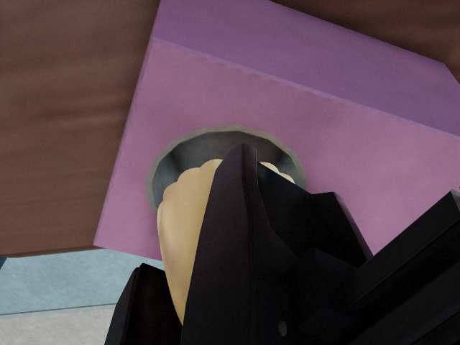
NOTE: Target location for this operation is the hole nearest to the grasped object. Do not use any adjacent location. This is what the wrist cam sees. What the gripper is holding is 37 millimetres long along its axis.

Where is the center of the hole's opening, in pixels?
(226, 193)
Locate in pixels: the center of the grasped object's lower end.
(230, 211)
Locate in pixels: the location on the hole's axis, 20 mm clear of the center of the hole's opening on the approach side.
(227, 263)
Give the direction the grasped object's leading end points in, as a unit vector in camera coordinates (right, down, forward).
[-0.08, -0.65, 0.75]
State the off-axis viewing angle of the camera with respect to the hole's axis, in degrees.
40.4°
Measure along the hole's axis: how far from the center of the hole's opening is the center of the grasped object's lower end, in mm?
2.5 mm
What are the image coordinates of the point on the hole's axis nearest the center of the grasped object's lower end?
(227, 201)
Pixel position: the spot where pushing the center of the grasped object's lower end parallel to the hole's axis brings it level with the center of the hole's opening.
(230, 203)
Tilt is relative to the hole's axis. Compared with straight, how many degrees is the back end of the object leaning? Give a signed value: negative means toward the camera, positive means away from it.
+2.8°
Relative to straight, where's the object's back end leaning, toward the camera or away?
It's leaning away from the camera.
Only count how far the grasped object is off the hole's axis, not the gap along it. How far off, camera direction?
2.8 mm too far from the camera.
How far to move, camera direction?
2.8 mm toward the camera.
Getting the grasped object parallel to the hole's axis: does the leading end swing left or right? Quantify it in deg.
Right, 3.9°
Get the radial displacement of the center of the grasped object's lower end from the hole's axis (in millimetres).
2.9 mm
